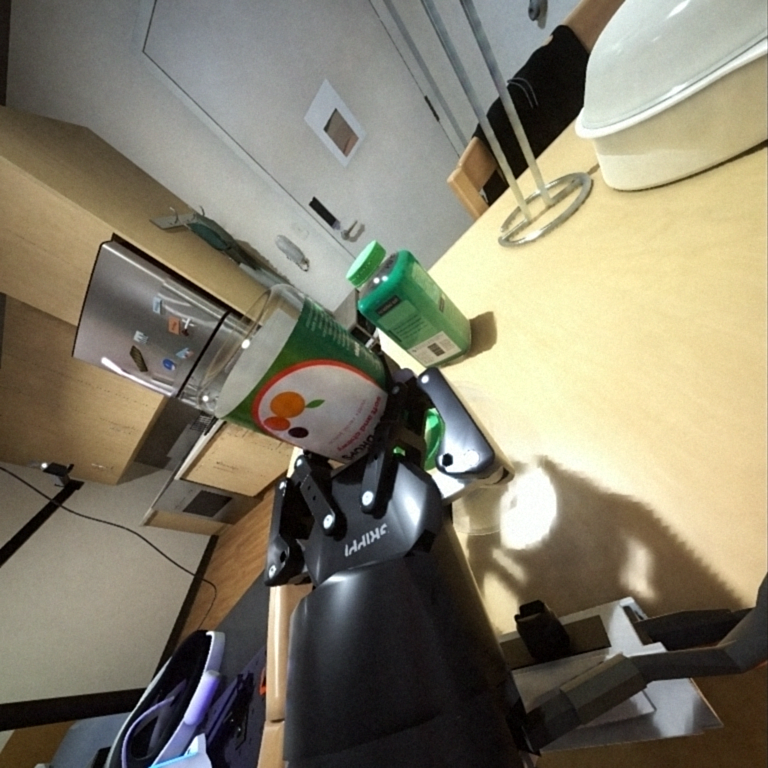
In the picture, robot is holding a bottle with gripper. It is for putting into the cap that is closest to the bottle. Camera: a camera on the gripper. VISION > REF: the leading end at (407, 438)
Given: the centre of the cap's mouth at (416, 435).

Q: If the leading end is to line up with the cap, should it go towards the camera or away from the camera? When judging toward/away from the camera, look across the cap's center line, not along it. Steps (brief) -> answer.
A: Leading end at (407, 438), cap at (416, 435)
Gap along the axis ≈ 11.4 mm
Pushed straight in, it lands at (415, 442)
Its miss has a component of 2.8 px towards the camera
Scale that way ≈ 0.73 px/mm
Offset = 2.8 / 0.73 = 3.8 mm
=> Away

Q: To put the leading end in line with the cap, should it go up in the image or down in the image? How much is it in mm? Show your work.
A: Leading end at (407, 438), cap at (416, 435)
Gap along the axis ≈ 11.4 mm
Pushed straight in, it lands at (415, 442)
Its miss has a component of 6.4 px down in the image
Scale that way ≈ 1.06 px/mm
Offset = 6.4 / 1.06 = 6.0 mm
=> Up, 6.0 mm

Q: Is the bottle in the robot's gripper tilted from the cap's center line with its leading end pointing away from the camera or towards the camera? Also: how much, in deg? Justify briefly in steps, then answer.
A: If it were straight, the bottle would be seen about 49° from end-on
It's seen about 41° from end-on
Its rear end leans 49 - 41 = 8° towards the camera, so its leading end points away from the camera
=> Away, 8°
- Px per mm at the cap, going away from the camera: 0.7
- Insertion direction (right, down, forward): [0.71, 0.49, 0.50]
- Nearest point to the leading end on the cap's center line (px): (408, 430)
